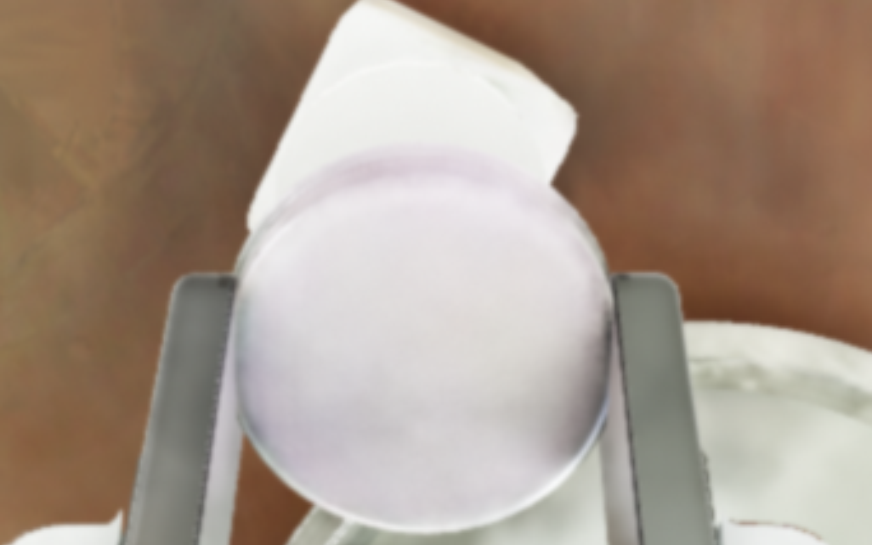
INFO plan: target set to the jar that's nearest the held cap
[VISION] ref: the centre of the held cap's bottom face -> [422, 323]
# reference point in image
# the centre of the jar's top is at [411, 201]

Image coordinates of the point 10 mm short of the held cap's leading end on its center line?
[423, 362]
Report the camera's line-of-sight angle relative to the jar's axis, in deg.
11°
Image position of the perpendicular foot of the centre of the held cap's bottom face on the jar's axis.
[413, 256]
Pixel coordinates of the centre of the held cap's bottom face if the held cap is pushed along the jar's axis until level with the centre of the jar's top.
[419, 256]
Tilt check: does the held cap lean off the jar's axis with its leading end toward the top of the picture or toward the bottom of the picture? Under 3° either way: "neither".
Up
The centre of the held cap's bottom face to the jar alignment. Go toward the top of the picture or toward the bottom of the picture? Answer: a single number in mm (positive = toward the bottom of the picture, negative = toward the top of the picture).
-8
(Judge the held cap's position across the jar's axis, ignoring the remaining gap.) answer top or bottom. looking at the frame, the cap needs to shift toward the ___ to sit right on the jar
top
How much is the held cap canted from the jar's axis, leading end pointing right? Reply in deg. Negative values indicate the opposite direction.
0
